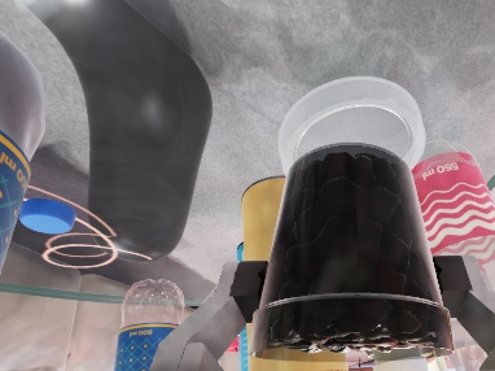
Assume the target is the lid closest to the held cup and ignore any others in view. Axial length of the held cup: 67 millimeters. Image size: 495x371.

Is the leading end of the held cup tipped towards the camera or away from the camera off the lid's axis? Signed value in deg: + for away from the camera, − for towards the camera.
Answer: -2
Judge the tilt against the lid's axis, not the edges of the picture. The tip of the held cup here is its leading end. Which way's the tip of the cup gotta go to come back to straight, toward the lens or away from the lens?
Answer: Away
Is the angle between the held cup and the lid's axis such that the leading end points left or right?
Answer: right
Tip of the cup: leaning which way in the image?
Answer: Right
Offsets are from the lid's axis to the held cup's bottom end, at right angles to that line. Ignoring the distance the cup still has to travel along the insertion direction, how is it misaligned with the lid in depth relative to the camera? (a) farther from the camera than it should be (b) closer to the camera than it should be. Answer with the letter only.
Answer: b
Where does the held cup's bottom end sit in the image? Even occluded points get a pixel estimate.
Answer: [349, 184]
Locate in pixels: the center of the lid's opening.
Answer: [354, 159]
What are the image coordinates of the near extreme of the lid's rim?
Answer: [344, 109]
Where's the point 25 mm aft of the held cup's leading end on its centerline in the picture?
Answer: [350, 240]
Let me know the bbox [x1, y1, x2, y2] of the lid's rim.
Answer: [291, 107, 416, 197]
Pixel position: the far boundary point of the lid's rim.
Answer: [361, 195]
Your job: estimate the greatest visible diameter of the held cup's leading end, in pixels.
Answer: 126
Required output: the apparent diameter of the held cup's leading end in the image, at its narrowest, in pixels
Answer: 74
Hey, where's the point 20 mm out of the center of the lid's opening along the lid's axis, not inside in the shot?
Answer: [362, 193]
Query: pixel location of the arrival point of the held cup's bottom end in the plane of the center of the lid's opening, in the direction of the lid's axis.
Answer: [339, 140]
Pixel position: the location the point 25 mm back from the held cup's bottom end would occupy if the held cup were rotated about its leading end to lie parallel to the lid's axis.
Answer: [360, 237]
